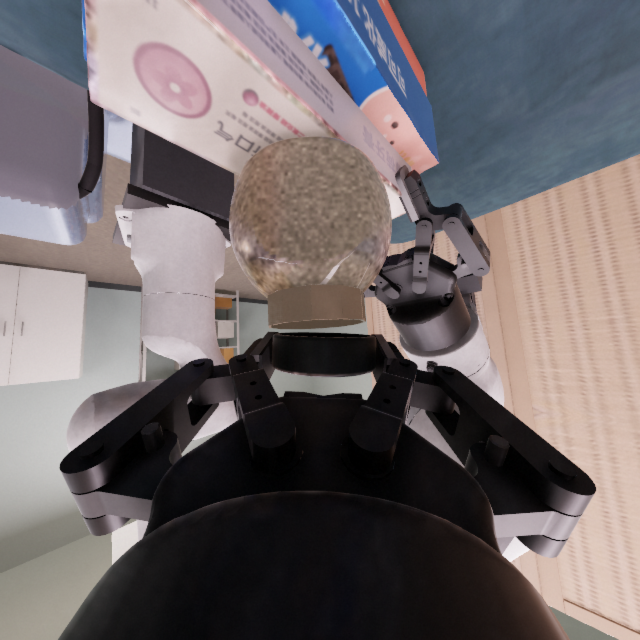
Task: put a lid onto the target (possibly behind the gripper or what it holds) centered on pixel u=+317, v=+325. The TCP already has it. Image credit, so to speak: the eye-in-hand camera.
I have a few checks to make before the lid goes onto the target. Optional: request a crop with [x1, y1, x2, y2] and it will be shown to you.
[220, 240, 390, 410]
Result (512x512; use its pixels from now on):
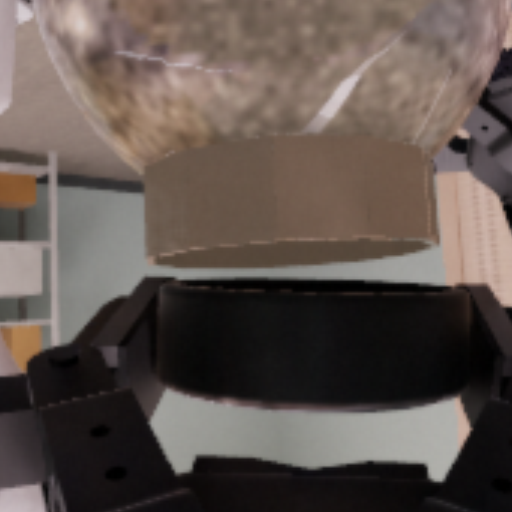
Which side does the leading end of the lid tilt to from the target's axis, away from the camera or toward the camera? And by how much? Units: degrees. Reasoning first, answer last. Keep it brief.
If it were straight, the lid would be seen about 87° from end-on
It's seen about 93° from end-on
Its back end leans 93 - 87 = 6° away from the camera, so its leading end points toward the camera
Answer: Toward, 6 deg
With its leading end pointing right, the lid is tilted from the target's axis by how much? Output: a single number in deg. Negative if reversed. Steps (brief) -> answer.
Leading end at x=314, y=284
20 mm back along its center line: x=312, y=377
If it were straight, that would be at x=319, y=378
The difference has a component of 7.3 px left
At about 4.68 px/mm, that's 7.3 / 4.68 = 1.6 mm
Its back end leans asin(1.6 / 20) = 5° that way, so its leading end points right
Answer: 5
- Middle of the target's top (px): x=292, y=256
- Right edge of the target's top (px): x=438, y=248
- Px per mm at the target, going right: 5.0
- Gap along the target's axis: 5.3 mm
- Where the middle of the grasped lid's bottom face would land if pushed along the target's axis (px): x=312, y=259
